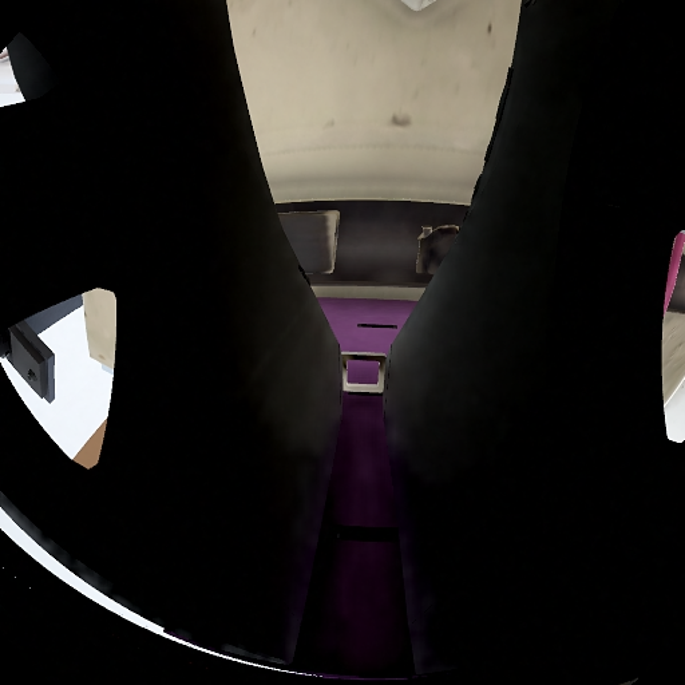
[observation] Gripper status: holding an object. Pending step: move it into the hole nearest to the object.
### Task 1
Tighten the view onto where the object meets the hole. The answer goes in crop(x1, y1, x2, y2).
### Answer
crop(270, 290, 420, 440)
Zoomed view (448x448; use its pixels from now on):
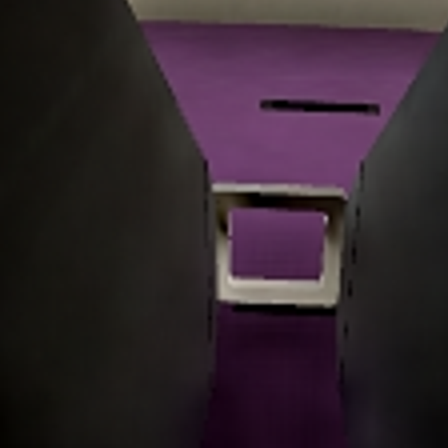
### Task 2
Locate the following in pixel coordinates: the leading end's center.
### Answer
(274, 299)
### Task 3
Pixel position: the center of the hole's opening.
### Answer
(319, 305)
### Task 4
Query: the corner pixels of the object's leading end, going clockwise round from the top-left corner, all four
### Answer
(210, 291), (338, 297), (339, 306), (209, 300)
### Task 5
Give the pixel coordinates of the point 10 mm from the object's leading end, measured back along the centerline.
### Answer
(278, 218)
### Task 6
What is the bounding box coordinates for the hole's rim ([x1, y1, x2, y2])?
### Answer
[250, 294, 388, 316]
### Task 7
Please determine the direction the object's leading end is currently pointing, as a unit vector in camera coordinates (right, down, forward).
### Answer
[0.00, 0.89, 0.46]
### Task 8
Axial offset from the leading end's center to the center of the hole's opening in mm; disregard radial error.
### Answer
3.1 mm
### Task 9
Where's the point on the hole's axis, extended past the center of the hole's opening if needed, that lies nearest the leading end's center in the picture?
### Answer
(321, 283)
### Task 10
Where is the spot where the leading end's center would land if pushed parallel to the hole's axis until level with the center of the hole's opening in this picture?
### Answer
(273, 322)
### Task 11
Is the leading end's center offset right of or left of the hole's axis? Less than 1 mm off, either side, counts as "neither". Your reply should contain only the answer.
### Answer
left
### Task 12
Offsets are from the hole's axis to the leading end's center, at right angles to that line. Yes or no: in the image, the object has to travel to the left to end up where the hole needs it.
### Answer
No
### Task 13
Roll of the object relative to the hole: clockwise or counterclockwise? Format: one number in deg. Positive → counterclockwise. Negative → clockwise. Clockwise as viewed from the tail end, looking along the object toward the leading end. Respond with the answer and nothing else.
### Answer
1
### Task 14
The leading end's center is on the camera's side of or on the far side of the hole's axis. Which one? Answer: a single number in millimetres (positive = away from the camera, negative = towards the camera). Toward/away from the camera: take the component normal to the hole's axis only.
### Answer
-3.2
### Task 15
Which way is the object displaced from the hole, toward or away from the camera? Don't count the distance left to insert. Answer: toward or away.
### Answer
toward
